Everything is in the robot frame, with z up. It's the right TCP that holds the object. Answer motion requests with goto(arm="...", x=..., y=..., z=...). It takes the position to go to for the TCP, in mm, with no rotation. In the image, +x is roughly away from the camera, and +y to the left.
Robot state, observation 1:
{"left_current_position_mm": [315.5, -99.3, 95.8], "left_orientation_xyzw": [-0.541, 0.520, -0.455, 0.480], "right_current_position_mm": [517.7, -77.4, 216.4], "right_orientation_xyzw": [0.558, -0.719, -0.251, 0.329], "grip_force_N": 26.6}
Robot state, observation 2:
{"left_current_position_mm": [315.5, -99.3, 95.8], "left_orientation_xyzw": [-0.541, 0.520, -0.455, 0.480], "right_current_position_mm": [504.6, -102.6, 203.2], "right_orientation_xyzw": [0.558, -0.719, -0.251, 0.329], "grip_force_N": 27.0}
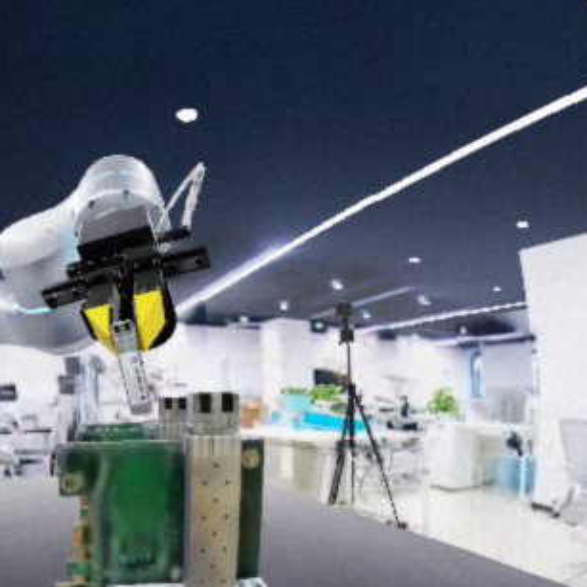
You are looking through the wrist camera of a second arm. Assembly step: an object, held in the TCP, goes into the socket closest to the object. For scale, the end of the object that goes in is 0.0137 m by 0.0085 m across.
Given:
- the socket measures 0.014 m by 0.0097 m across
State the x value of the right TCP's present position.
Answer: 504.6
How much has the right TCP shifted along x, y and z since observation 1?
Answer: [-13.1, -25.2, -13.2]
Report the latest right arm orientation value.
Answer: [0.558, -0.719, -0.251, 0.329]
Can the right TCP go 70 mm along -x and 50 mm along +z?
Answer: goto(arm="right", x=434.6, y=-102.6, z=253.2)
